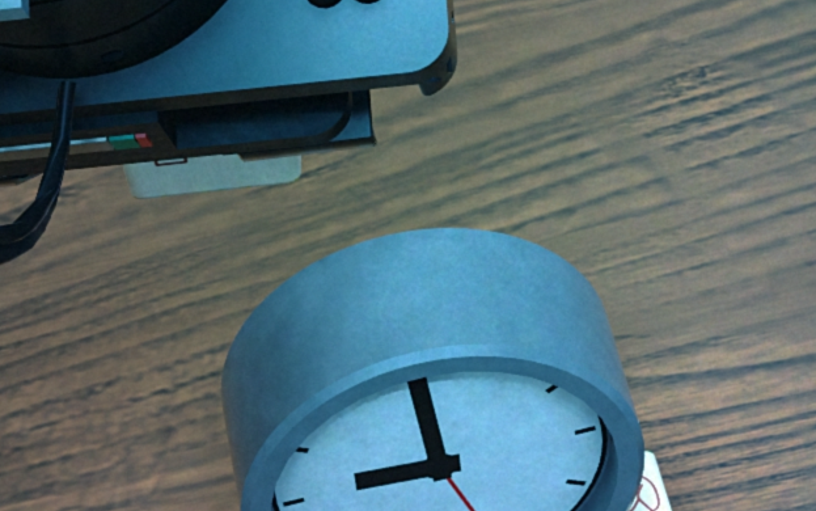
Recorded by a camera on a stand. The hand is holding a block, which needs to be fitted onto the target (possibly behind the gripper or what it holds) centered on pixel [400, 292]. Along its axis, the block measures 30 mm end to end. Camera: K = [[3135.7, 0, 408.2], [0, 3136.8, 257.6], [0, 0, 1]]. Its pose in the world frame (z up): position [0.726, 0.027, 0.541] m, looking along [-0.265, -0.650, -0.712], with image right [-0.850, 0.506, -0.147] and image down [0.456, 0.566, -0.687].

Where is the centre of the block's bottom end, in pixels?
(218, 135)

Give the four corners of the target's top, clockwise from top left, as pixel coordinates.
(340, 241), (432, 220), (463, 344), (368, 366)

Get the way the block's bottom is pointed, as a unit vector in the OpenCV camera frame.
[0.14, 0.70, 0.70]

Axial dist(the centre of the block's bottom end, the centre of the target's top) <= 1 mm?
No

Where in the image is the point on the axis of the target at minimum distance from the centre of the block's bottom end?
(365, 130)

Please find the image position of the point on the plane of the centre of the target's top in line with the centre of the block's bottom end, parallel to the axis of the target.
(260, 295)

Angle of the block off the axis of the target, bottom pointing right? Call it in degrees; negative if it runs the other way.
-1

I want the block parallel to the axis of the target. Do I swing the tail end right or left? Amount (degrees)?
1° left

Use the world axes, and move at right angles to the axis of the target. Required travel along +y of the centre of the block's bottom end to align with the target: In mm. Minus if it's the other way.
15.6

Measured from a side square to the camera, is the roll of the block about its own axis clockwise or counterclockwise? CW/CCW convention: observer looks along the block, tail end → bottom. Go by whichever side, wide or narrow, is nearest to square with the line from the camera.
Clockwise

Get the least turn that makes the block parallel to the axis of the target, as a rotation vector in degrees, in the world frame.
[-1, 1, 0]

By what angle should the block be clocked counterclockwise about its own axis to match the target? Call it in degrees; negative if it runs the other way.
9

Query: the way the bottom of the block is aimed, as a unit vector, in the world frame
[0.02, 0.01, -1.00]

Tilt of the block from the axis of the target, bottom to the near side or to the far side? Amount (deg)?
1° to the near side

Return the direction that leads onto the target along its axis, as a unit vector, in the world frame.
[0.00, 0.00, -1.00]

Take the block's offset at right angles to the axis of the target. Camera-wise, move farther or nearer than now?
Nearer

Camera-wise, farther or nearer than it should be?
Farther

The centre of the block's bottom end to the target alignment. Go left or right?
Right

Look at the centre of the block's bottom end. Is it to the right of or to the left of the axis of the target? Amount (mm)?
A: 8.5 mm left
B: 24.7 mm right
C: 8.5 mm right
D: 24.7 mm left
D
